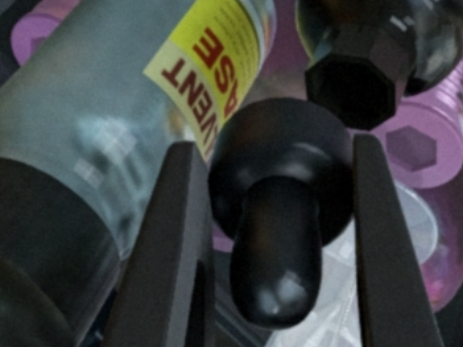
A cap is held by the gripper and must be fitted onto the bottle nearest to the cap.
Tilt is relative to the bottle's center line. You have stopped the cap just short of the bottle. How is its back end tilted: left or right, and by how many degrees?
Right, 12°
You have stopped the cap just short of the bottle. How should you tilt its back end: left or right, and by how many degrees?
Left, 12°
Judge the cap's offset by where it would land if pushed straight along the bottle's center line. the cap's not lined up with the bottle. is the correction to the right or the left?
to the right
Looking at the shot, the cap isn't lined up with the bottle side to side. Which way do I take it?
Right
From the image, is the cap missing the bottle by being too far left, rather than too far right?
Yes
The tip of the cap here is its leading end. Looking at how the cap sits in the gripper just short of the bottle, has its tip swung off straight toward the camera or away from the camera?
Its tip has swung 15° away from the camera.
